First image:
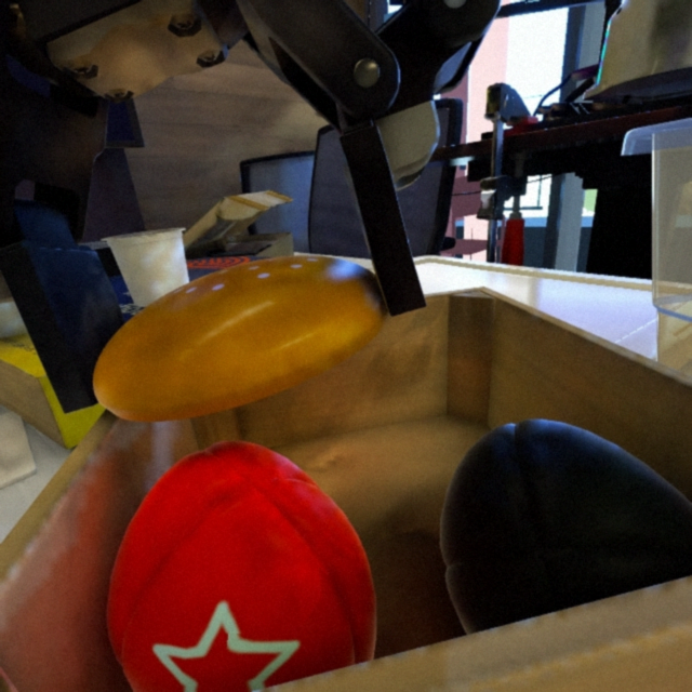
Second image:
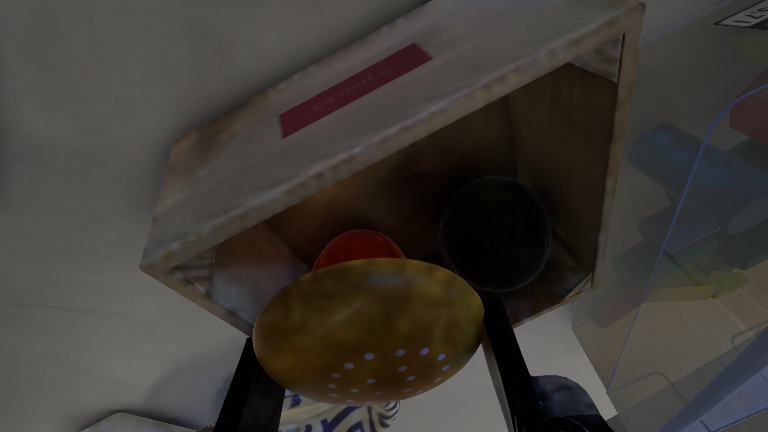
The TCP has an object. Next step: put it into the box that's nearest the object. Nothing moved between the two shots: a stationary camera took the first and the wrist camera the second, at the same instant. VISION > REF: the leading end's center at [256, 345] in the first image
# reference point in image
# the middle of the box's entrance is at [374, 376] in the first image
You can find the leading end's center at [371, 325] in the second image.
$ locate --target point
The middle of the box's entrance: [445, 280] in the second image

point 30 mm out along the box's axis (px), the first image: [367, 256]
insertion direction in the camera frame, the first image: [0.08, 0.92, 0.37]
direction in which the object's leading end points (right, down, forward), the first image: [0.25, 0.90, 0.35]
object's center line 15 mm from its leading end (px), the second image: [375, 371]
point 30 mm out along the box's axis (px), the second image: [486, 357]
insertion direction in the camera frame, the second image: [-0.28, -0.64, 0.71]
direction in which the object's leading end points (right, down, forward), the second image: [-0.11, -0.68, 0.72]
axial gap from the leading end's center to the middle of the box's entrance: 9 mm
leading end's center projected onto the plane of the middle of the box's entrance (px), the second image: [364, 302]
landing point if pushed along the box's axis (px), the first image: [262, 376]
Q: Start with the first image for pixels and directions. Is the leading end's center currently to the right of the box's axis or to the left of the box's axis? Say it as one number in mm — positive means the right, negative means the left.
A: -29
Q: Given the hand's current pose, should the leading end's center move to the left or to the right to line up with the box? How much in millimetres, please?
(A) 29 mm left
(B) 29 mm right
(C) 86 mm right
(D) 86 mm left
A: B
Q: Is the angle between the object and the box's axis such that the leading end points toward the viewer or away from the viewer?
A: toward
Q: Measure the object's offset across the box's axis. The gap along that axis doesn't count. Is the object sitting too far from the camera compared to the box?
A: Yes
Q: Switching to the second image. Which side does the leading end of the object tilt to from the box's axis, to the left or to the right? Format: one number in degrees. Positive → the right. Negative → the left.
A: 9.9
